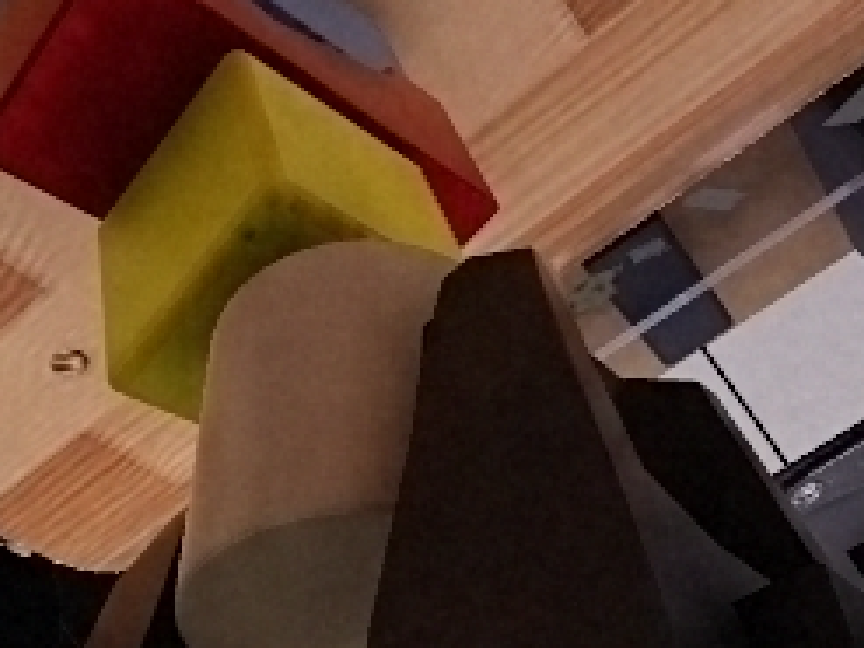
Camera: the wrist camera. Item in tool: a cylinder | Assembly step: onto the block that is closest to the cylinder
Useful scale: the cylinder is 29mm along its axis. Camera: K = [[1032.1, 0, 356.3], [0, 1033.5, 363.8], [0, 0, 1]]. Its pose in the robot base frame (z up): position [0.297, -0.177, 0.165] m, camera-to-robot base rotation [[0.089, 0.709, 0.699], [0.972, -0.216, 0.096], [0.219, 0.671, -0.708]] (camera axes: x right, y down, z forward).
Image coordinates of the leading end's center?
[365, 360]
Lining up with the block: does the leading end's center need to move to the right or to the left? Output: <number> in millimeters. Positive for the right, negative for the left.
-5.7
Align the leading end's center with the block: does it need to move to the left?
yes
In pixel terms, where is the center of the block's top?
[302, 354]
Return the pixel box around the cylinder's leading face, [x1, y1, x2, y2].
[211, 236, 520, 462]
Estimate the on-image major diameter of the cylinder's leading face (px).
309 px
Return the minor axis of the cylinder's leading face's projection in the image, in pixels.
226 px
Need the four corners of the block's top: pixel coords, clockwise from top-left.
[272, 189], [494, 313], [325, 480], [103, 397]
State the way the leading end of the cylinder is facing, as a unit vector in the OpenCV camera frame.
[-0.01, -0.69, 0.73]
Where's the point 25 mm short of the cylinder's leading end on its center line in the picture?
[370, 584]
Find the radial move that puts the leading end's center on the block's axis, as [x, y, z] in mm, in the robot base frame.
[4.3, -5.3, 0.0]
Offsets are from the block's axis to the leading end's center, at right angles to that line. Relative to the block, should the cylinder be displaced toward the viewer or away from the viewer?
Away from the viewer
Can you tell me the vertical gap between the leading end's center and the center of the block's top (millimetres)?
7.3 mm
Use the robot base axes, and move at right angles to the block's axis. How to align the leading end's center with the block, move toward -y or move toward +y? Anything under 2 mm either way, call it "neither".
-y
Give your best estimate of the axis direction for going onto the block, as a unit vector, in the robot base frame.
[0.00, 0.00, -1.00]
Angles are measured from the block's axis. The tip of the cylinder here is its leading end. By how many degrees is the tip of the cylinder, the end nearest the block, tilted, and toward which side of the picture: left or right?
12° to the right
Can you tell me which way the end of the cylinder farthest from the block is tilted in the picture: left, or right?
Left
